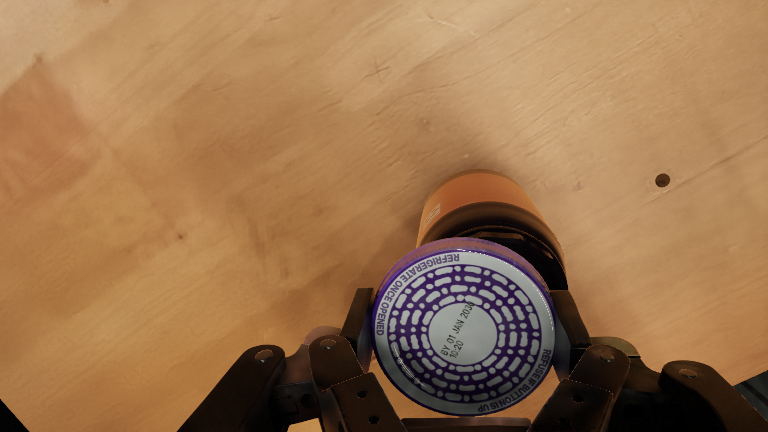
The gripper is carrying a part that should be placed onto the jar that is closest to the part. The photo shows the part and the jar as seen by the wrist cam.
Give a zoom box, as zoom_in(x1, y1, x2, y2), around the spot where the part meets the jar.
zoom_in(320, 62, 690, 432)
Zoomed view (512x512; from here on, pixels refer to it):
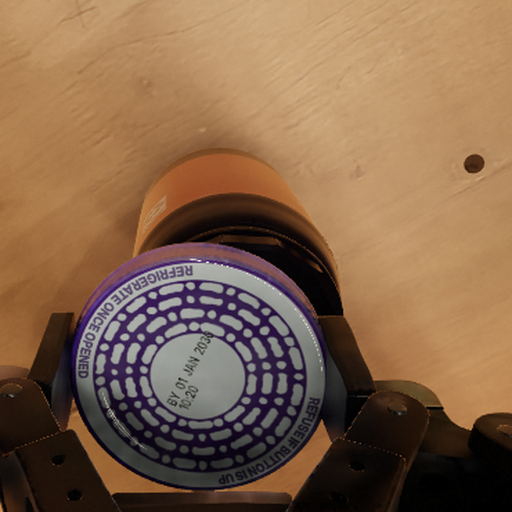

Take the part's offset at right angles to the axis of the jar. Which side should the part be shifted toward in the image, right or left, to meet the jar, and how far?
Right, 13.3 mm

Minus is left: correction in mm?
13.3 mm

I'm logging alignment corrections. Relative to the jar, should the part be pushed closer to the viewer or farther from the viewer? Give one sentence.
It should be pushed farther from the viewer.

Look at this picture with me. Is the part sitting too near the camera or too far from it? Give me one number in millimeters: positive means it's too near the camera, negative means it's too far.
+5.0 mm
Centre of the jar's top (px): (241,335)
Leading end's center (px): (196,362)
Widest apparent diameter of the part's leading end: 255 px
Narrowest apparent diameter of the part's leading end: 230 px
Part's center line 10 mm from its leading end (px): (197,380)
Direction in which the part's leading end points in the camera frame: [0.13, -0.25, 0.96]
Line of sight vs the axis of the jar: 26°
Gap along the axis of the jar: 23.7 mm
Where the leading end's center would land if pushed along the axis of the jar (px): (194,325)
